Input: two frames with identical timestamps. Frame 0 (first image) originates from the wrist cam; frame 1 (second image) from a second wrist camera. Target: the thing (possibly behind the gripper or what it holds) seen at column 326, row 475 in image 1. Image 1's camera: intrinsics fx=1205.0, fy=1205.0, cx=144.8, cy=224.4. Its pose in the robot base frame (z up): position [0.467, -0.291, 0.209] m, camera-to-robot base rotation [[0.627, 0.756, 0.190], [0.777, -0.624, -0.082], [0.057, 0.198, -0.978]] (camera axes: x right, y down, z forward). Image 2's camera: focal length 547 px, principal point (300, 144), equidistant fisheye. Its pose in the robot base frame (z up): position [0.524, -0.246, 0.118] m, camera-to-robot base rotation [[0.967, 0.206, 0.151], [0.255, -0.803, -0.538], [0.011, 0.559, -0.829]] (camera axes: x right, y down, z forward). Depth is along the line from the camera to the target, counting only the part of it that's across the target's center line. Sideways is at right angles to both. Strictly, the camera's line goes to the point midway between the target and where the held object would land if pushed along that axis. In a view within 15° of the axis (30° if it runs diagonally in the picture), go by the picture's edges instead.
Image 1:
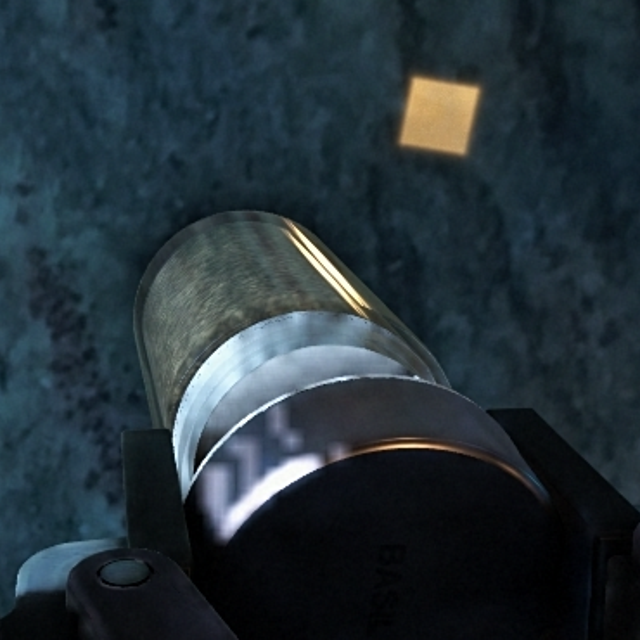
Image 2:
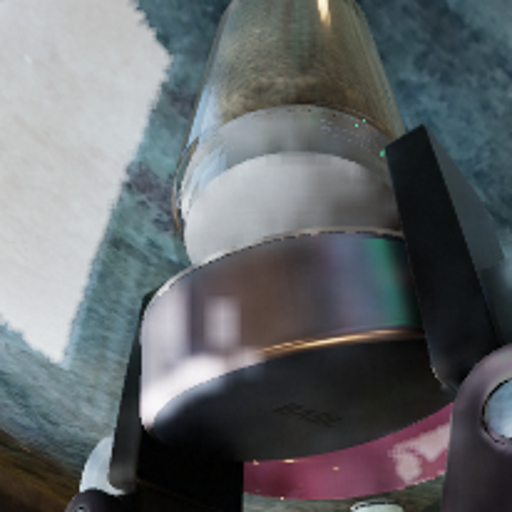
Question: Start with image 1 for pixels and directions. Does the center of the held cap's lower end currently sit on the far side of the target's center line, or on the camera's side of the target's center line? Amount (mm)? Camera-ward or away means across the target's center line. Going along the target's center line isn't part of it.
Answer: far side, 1 mm
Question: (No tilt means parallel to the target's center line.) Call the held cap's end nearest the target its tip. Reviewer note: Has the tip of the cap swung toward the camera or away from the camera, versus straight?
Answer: The tip has swung 13° toward the camera.
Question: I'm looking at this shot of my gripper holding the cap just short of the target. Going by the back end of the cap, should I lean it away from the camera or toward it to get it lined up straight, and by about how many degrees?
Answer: Toward the camera, 13°
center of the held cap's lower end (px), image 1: (351, 524)
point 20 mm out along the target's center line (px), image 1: (360, 541)
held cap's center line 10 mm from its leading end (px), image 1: (372, 579)
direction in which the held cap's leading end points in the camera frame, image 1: [-0.10, -0.41, 0.90]
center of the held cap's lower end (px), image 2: (301, 322)
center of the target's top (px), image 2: (297, 250)
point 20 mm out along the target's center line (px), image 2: (298, 354)
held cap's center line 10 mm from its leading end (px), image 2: (315, 386)
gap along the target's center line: 14 mm
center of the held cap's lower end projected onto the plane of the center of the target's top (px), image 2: (300, 251)
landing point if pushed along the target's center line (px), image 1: (327, 478)
